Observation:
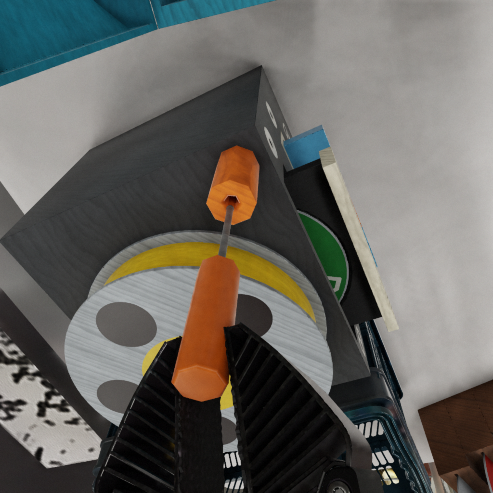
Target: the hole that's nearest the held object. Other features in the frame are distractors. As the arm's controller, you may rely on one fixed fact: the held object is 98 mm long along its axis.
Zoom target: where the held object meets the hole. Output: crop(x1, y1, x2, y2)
crop(180, 170, 280, 270)
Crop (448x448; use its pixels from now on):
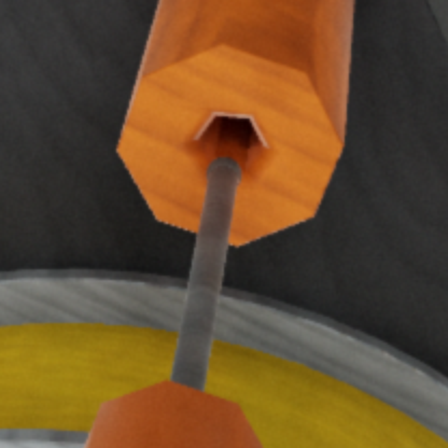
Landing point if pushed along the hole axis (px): (230, 135)
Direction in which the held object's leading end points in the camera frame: [0.05, -0.55, 0.83]
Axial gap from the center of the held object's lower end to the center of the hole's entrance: 6.6 mm
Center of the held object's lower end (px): (225, 166)
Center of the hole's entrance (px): (229, 148)
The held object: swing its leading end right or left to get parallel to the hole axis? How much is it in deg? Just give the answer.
0.1° right
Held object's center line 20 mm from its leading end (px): (207, 269)
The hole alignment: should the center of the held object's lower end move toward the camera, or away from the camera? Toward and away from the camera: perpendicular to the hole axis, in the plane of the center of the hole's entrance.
Away
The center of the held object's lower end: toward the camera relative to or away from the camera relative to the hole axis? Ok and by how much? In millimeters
1.5 mm toward
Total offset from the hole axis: 1.5 mm
